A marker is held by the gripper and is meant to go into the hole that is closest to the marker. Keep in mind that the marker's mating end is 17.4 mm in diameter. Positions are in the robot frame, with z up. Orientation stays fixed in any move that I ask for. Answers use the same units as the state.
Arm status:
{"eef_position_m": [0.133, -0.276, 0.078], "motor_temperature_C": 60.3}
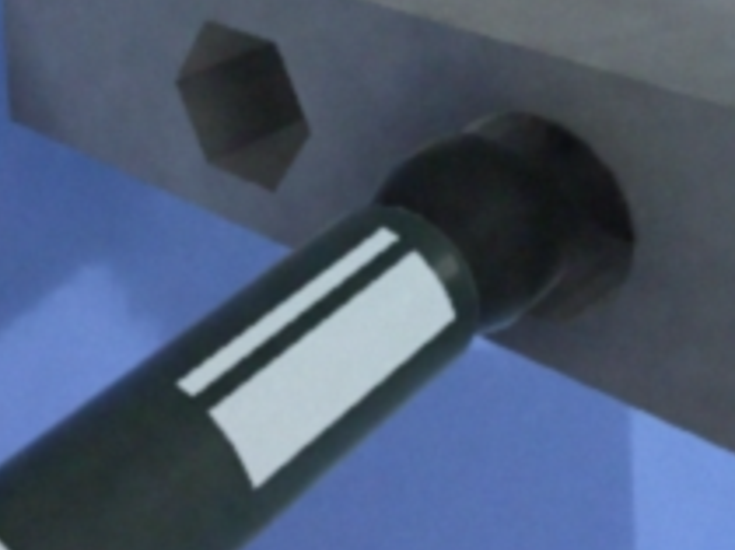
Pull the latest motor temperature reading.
60.3 C
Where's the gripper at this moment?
[0.133, -0.276, 0.078]
